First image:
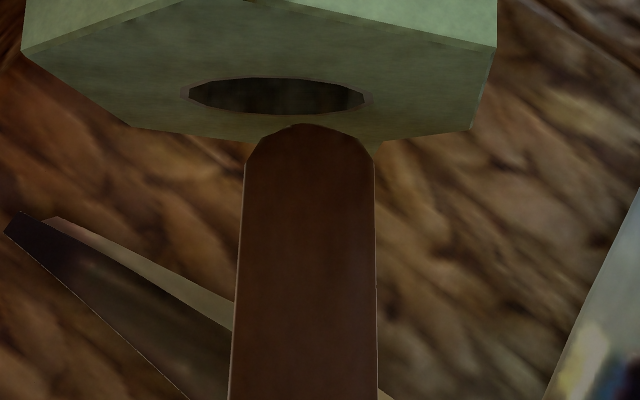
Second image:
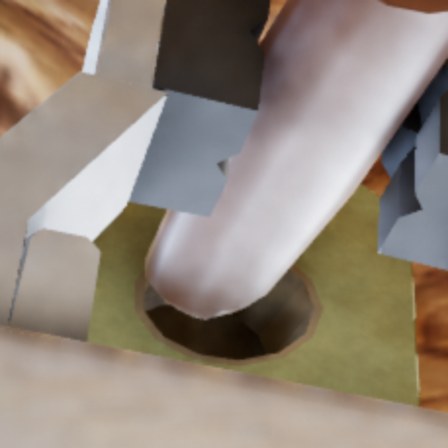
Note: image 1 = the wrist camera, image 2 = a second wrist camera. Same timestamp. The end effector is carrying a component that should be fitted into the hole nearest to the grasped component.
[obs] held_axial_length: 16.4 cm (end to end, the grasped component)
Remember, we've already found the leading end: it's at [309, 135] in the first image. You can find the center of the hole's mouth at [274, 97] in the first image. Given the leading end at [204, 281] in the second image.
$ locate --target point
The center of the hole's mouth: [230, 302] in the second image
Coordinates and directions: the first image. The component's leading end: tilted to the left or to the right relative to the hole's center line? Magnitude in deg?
Left, 1 degree

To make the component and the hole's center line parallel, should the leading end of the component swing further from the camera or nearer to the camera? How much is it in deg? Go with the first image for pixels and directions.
Nearer, 2 degrees

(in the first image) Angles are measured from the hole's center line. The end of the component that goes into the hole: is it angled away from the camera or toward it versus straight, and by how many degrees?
Away from the camera, 2°
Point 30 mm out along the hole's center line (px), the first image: [260, 334]
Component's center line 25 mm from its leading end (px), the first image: [303, 333]
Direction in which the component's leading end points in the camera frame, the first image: [0.03, -0.98, 0.19]
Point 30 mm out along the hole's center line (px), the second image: [294, 217]
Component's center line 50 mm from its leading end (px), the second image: [305, 128]
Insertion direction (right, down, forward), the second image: [-0.35, 0.39, 0.85]
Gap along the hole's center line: 4.7 mm
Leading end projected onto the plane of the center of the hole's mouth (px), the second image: [196, 293]
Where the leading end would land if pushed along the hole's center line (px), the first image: [311, 100]

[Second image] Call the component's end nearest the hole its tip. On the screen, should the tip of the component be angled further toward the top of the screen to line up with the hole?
No

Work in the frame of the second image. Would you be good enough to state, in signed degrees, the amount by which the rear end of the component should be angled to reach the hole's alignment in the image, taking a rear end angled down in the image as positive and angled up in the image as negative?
-2°
